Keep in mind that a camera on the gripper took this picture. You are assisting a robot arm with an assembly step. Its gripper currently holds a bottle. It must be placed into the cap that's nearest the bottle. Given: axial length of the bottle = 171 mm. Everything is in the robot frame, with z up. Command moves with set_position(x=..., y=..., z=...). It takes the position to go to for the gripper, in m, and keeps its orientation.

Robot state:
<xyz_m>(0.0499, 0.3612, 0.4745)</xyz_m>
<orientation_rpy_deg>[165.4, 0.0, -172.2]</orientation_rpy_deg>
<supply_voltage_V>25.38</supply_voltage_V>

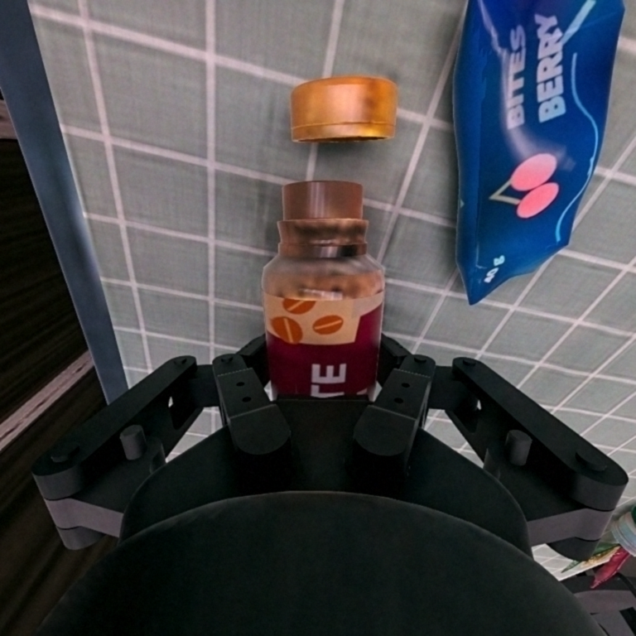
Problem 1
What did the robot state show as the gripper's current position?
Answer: (0.0499, 0.3612, 0.4745)
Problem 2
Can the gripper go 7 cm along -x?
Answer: set_position(x=-0.0201, y=0.3612, z=0.4745)
